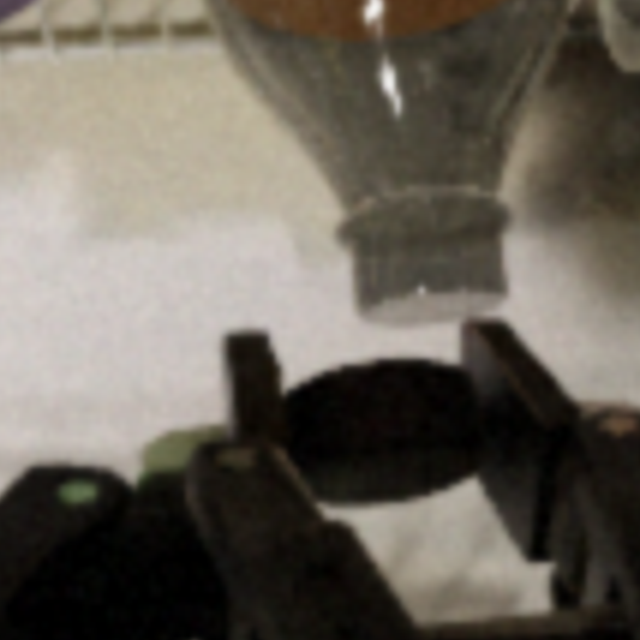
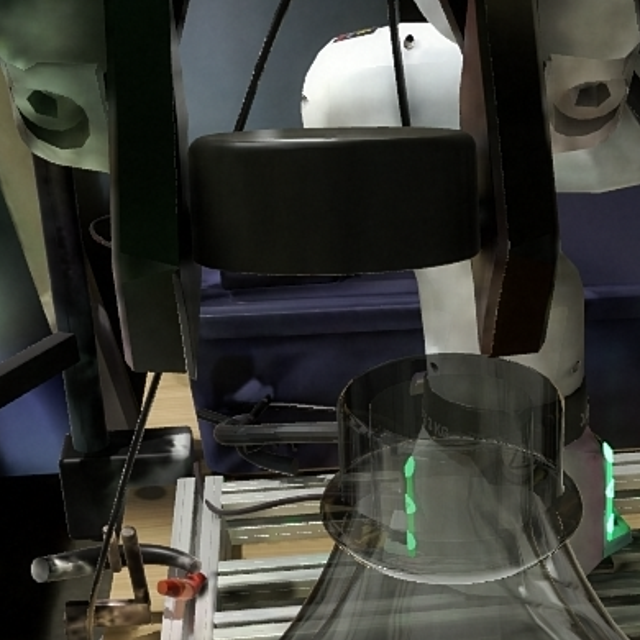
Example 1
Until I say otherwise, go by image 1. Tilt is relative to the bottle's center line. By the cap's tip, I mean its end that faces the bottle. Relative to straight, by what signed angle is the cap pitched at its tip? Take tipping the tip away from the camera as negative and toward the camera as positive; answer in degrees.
-12°
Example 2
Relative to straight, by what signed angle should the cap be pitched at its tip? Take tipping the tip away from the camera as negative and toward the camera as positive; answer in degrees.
+12°
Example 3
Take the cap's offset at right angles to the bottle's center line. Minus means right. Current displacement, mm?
10 mm
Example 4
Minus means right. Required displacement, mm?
-10 mm
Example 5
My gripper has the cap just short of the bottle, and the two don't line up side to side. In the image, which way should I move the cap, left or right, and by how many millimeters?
Right, 10 mm
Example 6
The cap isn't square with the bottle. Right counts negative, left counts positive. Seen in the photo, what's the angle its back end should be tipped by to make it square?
4°
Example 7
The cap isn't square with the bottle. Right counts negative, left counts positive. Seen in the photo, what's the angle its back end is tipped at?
-4°
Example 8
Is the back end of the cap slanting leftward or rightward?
It slants rightward.
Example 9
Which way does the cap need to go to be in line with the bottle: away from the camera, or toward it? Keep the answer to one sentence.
It needs to go away from the camera.
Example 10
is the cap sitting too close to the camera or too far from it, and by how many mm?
too close to the camera, 7 mm
